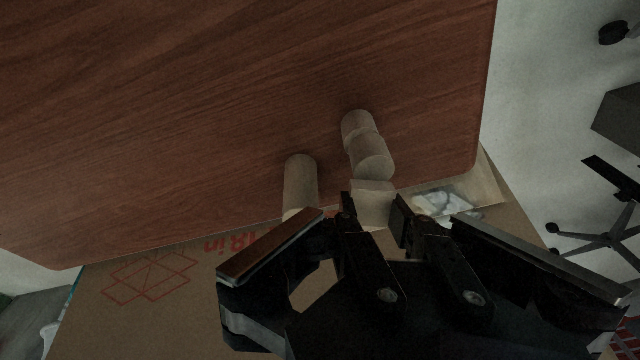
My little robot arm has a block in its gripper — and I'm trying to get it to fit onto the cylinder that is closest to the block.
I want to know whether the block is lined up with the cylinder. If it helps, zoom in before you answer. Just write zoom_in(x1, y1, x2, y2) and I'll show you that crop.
zoom_in(320, 130, 430, 240)
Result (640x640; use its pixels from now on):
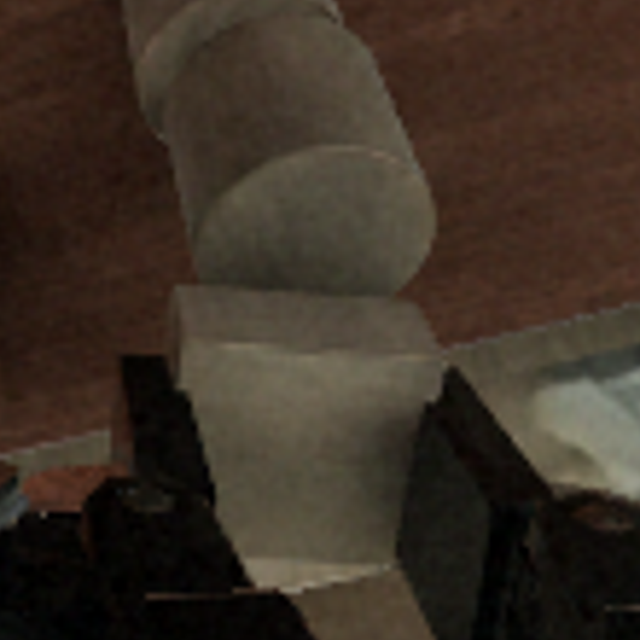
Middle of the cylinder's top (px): (315, 247)
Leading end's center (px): (276, 394)
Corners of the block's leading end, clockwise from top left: (170, 281), (419, 298), (374, 498), (143, 482)
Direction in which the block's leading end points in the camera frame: [0.03, -0.46, 0.89]
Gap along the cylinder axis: 7 mm
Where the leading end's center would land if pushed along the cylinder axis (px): (266, 353)
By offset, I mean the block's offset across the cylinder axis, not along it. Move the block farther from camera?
No
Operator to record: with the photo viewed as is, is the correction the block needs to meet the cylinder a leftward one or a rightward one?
Rightward
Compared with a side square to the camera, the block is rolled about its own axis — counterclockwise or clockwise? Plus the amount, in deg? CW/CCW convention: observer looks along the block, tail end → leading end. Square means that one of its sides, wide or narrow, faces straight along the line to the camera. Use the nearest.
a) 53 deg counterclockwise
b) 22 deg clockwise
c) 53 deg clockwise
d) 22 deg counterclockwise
b
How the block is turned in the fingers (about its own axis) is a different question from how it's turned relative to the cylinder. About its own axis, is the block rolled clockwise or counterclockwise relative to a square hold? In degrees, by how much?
Clockwise, 2 deg
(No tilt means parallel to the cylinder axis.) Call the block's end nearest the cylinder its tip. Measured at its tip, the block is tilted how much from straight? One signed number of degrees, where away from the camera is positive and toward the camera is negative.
+15°
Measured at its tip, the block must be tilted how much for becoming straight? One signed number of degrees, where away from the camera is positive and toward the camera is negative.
-15°
